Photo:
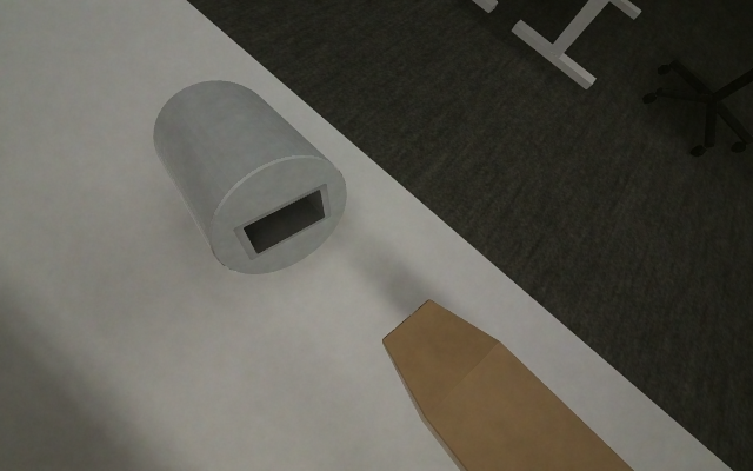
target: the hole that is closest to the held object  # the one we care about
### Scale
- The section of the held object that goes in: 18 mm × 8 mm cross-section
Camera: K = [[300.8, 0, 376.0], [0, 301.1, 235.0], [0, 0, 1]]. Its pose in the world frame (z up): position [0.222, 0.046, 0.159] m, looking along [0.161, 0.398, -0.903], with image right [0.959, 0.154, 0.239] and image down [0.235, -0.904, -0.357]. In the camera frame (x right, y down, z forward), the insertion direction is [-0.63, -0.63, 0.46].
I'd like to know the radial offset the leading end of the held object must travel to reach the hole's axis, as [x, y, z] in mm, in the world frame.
[-1.9, -4.5, -4.9]
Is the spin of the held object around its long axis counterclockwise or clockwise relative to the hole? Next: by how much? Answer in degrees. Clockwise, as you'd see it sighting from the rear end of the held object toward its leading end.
5 degrees counterclockwise
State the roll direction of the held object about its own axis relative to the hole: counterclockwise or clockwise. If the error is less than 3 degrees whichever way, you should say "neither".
Counterclockwise
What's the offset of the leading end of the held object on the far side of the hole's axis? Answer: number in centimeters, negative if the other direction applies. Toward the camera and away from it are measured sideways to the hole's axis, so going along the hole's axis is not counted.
-0.37
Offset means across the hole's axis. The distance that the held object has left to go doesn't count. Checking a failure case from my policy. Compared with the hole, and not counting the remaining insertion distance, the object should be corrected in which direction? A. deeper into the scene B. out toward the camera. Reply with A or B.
A
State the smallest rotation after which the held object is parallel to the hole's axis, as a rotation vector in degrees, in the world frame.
[0, 0, 0]
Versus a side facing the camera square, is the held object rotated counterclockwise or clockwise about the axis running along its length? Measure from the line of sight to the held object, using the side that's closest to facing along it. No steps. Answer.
Clockwise
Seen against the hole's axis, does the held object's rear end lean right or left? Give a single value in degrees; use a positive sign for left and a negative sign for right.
0
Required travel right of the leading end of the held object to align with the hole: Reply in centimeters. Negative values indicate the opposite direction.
-0.58
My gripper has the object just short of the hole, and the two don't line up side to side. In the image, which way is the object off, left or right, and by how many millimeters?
Right, 5.8 mm
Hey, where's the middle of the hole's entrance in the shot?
(288, 221)
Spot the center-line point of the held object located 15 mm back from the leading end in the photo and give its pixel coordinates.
(464, 385)
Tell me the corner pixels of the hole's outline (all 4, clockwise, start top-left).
(242, 227), (320, 188), (325, 217), (257, 254)
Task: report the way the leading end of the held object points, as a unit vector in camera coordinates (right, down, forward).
[-0.63, -0.63, 0.45]
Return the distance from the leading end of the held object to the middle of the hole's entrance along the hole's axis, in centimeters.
4.05
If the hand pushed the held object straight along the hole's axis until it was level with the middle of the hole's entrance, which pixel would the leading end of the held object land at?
(300, 200)
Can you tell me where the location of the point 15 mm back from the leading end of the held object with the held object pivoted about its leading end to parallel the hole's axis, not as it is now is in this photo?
(464, 386)
